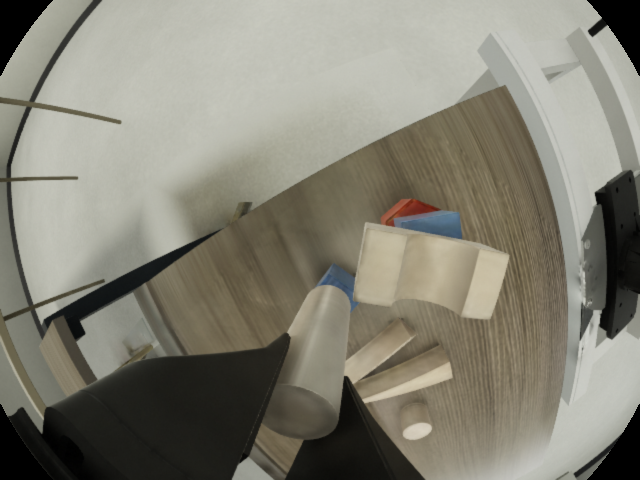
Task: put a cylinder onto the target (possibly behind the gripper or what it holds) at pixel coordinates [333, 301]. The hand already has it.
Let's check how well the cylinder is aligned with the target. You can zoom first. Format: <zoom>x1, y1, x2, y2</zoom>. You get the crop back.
<zoom>220, 240, 420, 440</zoom>
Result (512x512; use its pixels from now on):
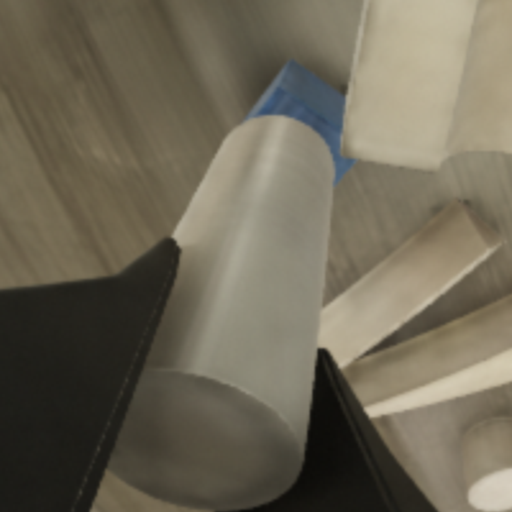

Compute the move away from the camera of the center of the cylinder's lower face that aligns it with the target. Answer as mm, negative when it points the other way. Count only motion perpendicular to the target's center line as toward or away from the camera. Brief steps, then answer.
Leading end at (275, 170), target at (291, 157)
Gap along the axis ≈ 13.9 mm
Pushed straight on, it lands at (282, 149)
Its miss has a component of 5.2 px toward the camera
Scale that way ≈ 3.42 px/mm
Offset = 5.2 / 3.42 = 1.5 mm
Answer: 1.5

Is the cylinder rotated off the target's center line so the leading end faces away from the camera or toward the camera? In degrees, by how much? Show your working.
If it were straight, the cylinder would be seen about 25° from end-on
It's seen about 26° from end-on
Its rear end leans 26 - 25 = 1° away from the camera, so its leading end points toward the camera
Answer: toward, 1 deg

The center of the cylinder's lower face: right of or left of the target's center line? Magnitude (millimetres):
left, 3.0 mm

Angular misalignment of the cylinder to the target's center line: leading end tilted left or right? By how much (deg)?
left, 1 deg
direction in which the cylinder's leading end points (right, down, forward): [0.15, -0.16, 0.98]
